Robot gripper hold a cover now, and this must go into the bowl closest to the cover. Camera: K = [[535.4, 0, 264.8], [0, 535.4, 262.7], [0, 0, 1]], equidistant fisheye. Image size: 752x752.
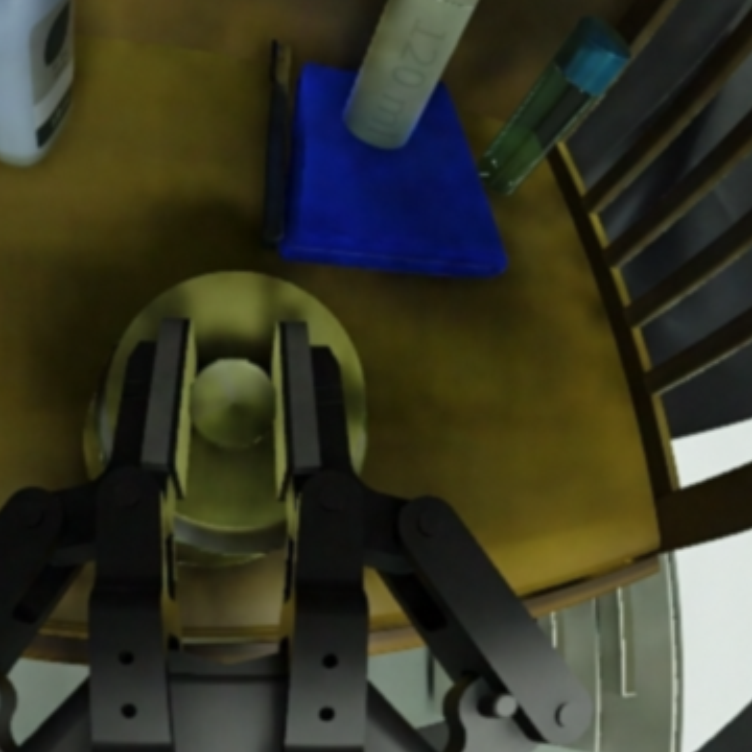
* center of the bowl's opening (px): (234, 413)
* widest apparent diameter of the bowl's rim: 261 px
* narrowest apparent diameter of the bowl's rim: 241 px
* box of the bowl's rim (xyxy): [102, 298, 355, 544]
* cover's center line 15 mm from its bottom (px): (233, 401)
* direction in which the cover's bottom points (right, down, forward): [-0.03, 0.23, 0.97]
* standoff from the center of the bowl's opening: 0.018 m
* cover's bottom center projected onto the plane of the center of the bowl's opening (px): (223, 417)
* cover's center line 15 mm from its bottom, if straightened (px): (246, 382)
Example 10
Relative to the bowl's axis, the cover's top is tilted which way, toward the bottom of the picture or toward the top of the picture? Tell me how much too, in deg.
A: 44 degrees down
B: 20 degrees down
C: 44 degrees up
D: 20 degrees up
B
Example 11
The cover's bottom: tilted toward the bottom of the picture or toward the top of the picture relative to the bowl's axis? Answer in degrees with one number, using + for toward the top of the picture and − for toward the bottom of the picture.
20
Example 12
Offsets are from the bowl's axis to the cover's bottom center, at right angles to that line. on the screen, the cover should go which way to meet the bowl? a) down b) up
b
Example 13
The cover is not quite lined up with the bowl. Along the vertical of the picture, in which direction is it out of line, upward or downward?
Downward
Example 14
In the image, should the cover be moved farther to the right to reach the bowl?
Yes
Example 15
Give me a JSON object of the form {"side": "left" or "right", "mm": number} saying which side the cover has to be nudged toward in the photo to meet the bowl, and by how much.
{"side": "right", "mm": 4}
